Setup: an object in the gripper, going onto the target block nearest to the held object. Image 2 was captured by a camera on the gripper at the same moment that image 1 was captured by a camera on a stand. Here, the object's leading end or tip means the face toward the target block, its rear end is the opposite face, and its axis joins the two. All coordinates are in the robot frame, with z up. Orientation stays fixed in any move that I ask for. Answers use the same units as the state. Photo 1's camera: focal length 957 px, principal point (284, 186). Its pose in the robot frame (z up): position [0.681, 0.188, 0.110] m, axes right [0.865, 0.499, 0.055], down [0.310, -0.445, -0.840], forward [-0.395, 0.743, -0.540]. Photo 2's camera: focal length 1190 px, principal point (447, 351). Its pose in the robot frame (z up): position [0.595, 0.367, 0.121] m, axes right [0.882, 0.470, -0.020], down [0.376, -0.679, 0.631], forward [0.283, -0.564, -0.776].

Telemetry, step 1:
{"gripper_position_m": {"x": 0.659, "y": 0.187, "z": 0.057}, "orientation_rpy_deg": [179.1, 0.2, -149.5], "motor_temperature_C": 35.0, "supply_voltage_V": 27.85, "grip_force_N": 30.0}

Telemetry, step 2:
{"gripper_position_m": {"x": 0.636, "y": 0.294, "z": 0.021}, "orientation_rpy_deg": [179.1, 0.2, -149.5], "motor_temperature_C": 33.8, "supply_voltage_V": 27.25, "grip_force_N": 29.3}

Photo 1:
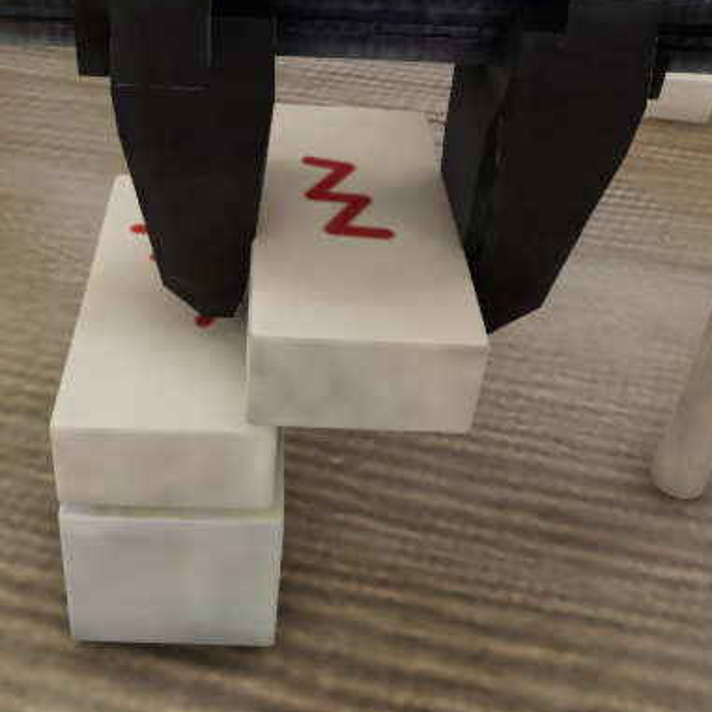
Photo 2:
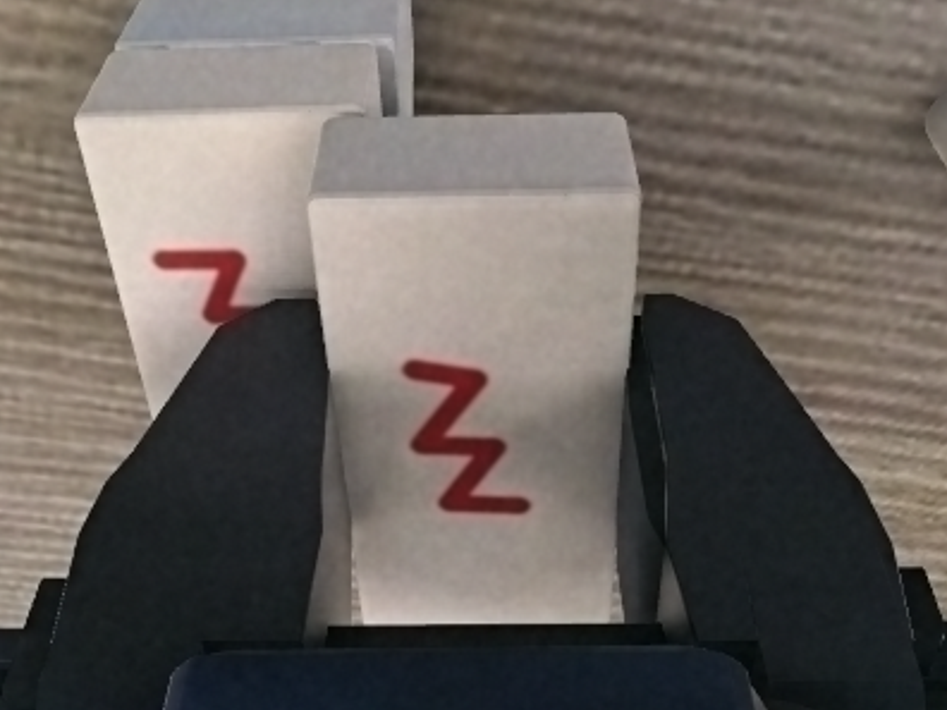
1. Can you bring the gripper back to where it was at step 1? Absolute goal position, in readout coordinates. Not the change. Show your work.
Now at {"x": 0.636, "y": 0.294, "z": 0.021}
Move by {"x": 0.023, "y": -0.107, "z": 0.036}
x: 0.636 + 0.023 = 0.659
y: 0.294 - 0.107 = 0.187
z: 0.021 + 0.036 = 0.057
So: {"x": 0.659, "y": 0.187, "z": 0.057}
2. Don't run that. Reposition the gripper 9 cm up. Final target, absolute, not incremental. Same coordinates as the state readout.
{"x": 0.636, "y": 0.294, "z": 0.111}
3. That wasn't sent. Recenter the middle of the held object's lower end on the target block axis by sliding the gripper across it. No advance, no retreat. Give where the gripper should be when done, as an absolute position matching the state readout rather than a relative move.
{"x": 0.615, "y": 0.282, "z": 0.021}
